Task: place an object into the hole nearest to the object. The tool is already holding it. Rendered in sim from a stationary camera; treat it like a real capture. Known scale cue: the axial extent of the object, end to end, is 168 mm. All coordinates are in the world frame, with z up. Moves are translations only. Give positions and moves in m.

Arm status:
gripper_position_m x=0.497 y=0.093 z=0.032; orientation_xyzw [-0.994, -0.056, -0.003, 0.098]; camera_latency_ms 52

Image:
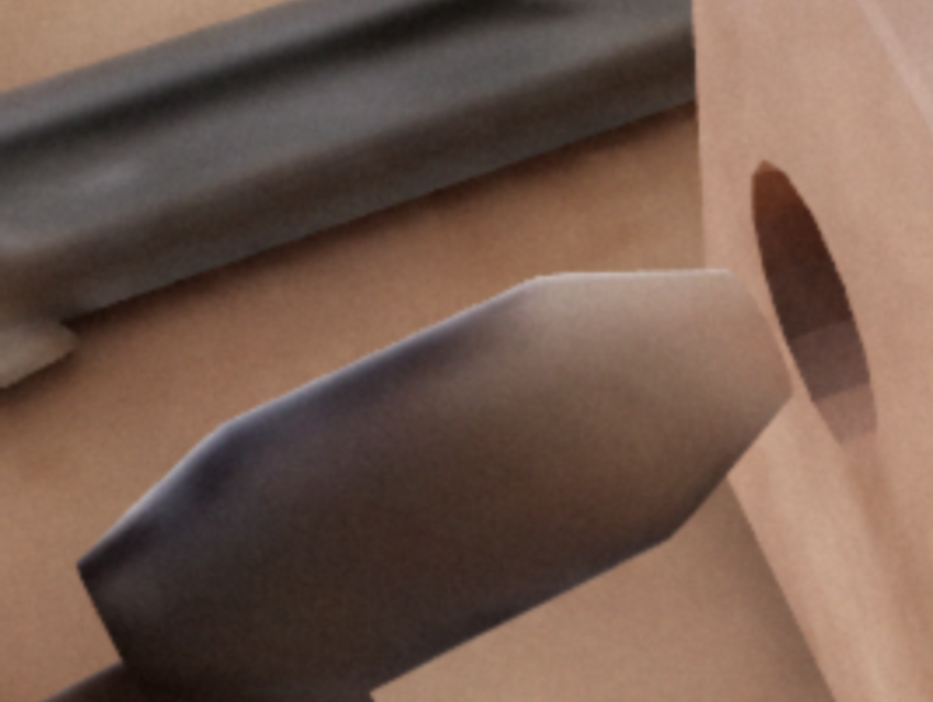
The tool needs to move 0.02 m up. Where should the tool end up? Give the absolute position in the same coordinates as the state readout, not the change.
x=0.497 y=0.093 z=0.052
